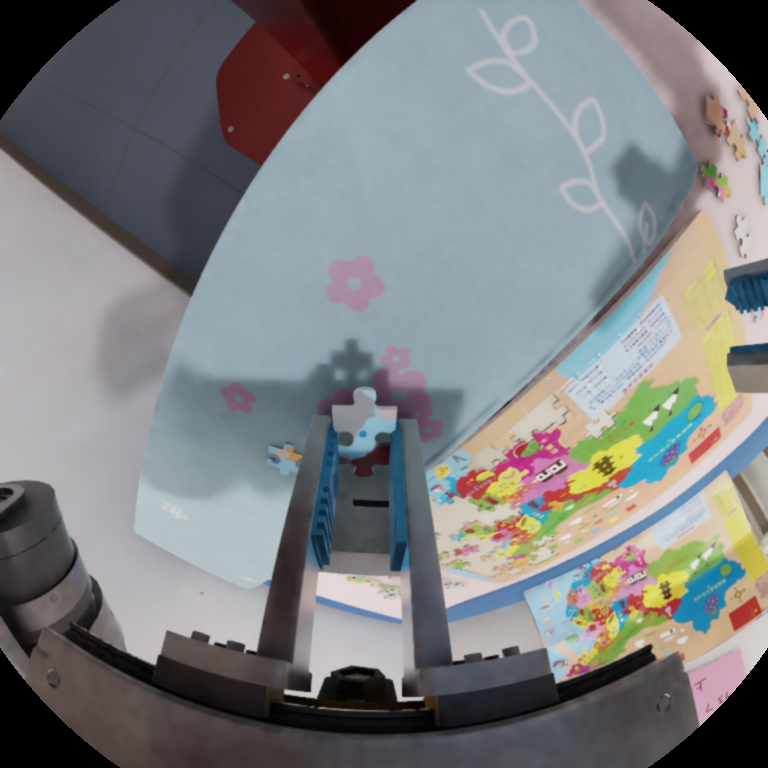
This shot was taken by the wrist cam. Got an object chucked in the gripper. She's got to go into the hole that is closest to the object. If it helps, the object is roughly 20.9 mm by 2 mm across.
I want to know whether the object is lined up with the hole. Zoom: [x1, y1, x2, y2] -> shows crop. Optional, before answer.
[290, 370, 490, 570]
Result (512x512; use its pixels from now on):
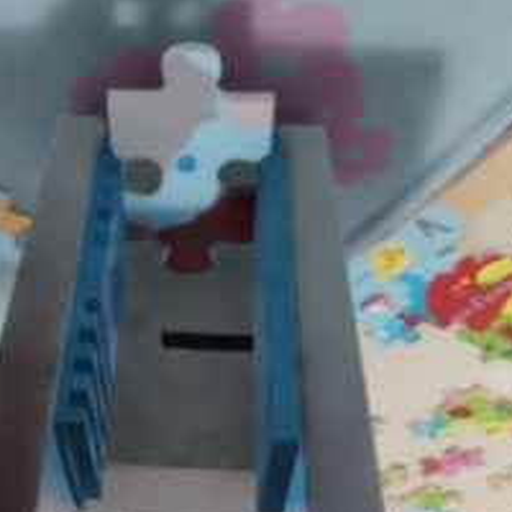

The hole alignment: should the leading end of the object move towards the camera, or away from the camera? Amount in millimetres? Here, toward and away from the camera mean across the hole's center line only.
away, 1.7 mm

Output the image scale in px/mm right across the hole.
5.8

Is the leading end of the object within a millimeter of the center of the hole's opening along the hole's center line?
no

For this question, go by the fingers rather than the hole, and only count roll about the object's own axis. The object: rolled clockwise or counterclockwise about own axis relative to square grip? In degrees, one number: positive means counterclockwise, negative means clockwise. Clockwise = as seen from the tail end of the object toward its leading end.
+2

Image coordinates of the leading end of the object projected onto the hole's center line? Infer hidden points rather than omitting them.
(229, 263)

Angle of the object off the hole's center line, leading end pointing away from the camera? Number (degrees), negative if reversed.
-1

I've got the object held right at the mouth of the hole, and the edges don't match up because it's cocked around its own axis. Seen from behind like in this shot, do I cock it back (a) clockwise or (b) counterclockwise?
a

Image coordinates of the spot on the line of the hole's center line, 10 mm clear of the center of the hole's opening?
(226, 310)

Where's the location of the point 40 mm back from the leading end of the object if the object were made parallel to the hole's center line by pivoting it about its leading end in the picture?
(188, 63)

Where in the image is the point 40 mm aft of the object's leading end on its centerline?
(191, 59)

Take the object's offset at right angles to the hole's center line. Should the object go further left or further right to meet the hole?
right

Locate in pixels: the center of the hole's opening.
(225, 342)

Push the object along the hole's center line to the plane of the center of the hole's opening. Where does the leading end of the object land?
(189, 349)

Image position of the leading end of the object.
(188, 271)
